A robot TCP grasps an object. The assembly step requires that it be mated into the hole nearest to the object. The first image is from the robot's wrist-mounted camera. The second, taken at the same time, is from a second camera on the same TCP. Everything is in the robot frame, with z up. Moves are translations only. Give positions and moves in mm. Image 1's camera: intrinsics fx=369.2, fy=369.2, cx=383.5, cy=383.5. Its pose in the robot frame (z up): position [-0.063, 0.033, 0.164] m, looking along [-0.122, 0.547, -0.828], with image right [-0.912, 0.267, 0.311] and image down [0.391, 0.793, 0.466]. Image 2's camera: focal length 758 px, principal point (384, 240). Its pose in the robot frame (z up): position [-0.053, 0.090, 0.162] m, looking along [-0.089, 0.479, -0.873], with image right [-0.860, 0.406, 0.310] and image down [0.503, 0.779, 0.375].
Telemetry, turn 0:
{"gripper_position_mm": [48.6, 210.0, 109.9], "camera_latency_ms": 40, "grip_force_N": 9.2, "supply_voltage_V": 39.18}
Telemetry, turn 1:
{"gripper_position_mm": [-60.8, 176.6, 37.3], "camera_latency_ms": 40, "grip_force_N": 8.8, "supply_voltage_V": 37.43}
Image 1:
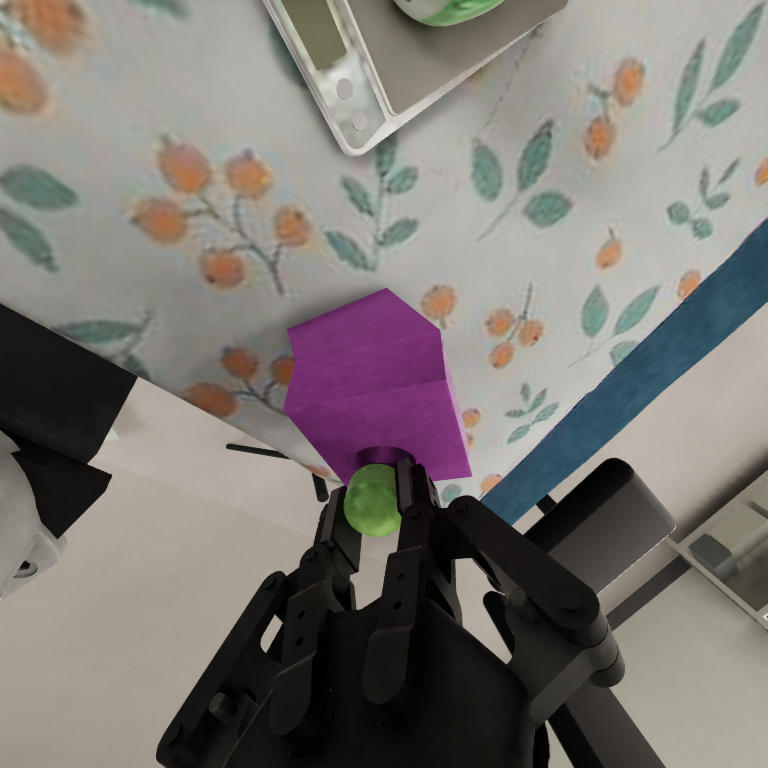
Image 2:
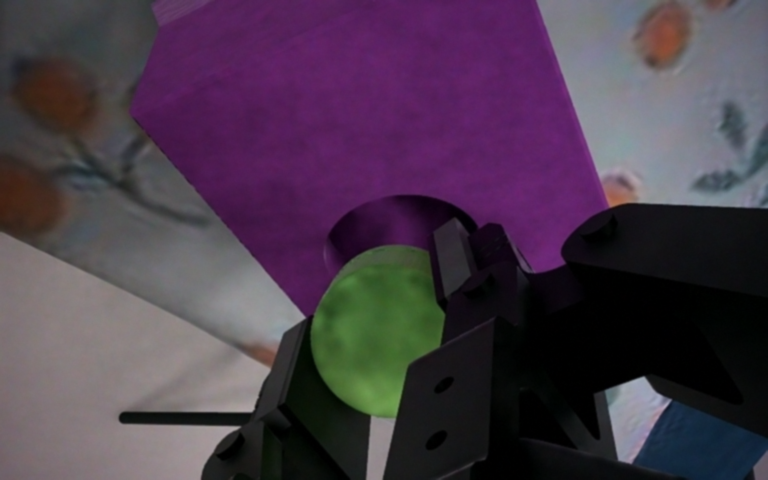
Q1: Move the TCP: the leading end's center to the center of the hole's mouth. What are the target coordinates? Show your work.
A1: Now at [-60.8, 176.6, 37.3]
Move by [-8.1, -6.2, -9.8]
x: -60.8 - 8.1 = -68.9
y: 176.6 - 6.2 = 170.4
z: 37.3 - 9.8 = 27.5
=> [-68.9, 170.4, 27.5]
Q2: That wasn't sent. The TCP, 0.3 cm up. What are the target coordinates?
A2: [-60.8, 176.6, 40.3]
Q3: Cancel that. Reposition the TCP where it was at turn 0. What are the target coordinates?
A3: [48.6, 210.0, 109.9]
